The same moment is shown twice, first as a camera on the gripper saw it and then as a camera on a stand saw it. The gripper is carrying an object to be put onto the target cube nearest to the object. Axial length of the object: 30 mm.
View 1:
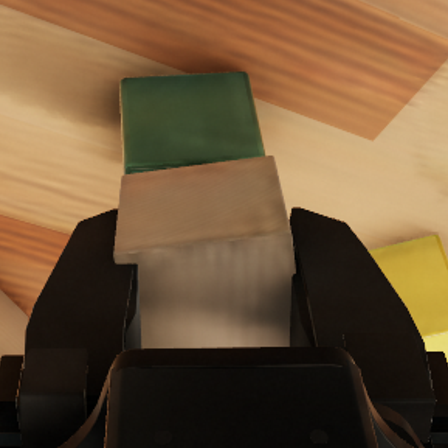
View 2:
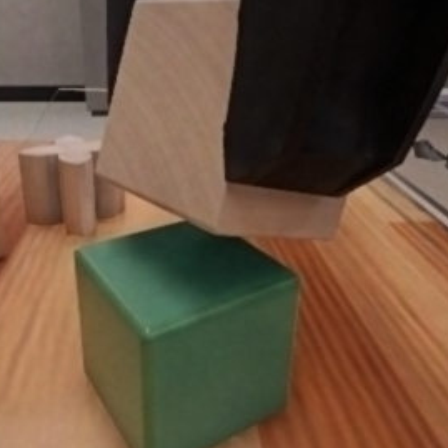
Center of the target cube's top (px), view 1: [194, 212]
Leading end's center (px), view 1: [206, 228]
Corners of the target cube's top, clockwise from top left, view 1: [124, 166], [268, 159], [258, 253], [128, 260]
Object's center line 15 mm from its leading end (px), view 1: [209, 268]
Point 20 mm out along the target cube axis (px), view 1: [204, 289]
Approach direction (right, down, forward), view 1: [-0.04, -0.69, 0.72]
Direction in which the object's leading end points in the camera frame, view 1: [0.05, -0.42, 0.91]
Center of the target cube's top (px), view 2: [182, 259]
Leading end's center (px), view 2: [212, 209]
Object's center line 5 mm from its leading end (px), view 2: [220, 180]
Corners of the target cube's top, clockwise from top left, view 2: [70, 245], [207, 211], [305, 275], [142, 335]
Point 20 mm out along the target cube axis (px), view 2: [182, 146]
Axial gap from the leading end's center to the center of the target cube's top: 8.8 mm
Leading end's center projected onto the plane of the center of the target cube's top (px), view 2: [211, 255]
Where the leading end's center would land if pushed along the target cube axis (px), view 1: [202, 195]
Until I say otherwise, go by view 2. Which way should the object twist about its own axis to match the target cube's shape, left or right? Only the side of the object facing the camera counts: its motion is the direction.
Left
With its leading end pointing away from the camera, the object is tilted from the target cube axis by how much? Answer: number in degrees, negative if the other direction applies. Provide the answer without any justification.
-14
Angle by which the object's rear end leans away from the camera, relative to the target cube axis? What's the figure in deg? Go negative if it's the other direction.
+14
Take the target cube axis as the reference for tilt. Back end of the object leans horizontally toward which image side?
Right
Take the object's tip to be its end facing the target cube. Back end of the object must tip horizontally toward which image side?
Left
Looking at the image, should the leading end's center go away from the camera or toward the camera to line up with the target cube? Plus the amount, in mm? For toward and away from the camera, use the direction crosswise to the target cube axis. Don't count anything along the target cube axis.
1.5 mm toward
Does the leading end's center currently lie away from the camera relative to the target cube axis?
Yes
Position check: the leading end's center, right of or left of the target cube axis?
Right
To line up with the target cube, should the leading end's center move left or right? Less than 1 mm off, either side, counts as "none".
Left
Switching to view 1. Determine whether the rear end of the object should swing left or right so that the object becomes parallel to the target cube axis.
Right
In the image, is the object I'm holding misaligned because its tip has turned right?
Yes
